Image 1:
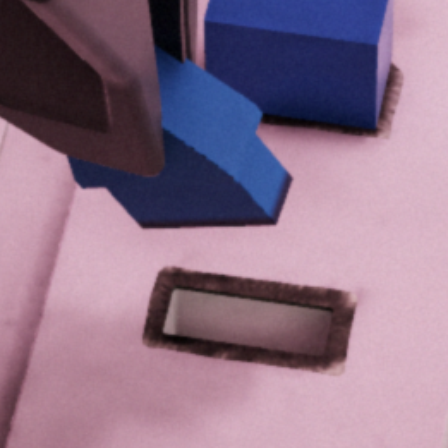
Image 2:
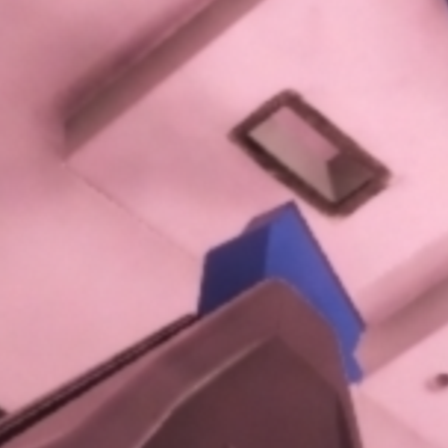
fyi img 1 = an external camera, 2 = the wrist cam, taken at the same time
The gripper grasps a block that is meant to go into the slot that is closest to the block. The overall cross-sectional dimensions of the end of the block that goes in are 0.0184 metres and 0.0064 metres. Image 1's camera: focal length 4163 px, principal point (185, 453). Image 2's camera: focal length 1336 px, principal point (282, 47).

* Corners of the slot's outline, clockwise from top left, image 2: (245, 135), (285, 104), (375, 180), (335, 208)
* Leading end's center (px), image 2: (308, 272)
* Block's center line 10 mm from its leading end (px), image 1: (173, 153)
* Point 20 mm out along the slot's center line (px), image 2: (330, 260)
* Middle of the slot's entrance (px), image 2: (311, 158)
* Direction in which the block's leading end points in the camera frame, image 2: [0.27, -0.28, 0.92]
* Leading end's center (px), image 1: (216, 203)

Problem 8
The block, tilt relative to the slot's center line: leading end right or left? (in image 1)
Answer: Right

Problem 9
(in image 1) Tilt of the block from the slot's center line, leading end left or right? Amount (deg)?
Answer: Right, 28°
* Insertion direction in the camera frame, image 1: [0.02, 0.57, 0.82]

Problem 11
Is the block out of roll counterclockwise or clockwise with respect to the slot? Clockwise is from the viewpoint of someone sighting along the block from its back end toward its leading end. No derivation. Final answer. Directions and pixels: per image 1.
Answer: Clockwise

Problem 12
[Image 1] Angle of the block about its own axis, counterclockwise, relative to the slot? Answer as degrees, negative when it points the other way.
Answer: -9
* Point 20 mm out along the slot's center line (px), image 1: (246, 214)
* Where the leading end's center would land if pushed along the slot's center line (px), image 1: (219, 326)
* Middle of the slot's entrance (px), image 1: (248, 320)

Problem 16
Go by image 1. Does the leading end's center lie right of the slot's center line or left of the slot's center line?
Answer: Left

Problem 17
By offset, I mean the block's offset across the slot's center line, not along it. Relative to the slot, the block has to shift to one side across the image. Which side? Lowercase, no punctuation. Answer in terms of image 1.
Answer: right
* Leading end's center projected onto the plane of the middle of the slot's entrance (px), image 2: (288, 151)
